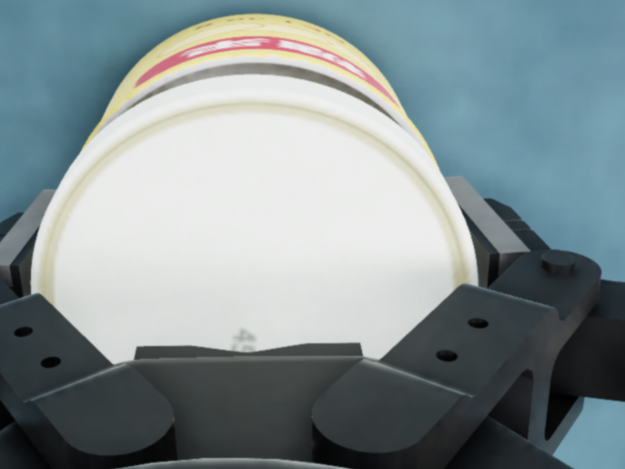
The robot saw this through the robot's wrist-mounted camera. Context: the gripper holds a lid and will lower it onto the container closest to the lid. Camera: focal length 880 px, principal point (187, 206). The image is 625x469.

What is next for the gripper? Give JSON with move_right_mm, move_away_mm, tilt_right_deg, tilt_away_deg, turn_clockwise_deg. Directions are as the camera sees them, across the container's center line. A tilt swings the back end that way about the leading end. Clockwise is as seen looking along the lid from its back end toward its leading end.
{"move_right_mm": 0.5, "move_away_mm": -3.2, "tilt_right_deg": 0, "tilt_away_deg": 0, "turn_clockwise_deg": 0}
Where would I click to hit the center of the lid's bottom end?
(250, 280)
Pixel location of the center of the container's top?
(253, 244)
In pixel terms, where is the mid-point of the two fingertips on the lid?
(250, 219)
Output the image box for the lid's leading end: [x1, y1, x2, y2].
[41, 73, 465, 450]
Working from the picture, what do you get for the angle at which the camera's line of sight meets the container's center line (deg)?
26
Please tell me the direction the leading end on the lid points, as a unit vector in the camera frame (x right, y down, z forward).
[0.07, -0.40, 0.91]
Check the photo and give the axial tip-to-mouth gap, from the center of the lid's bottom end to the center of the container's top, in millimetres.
8.2
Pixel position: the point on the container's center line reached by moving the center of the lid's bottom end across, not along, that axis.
(253, 264)
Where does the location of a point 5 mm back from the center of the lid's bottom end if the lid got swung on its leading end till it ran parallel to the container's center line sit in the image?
(250, 294)
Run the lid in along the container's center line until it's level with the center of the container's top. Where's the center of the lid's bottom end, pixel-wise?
(250, 259)
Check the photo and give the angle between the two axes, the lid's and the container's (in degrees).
0
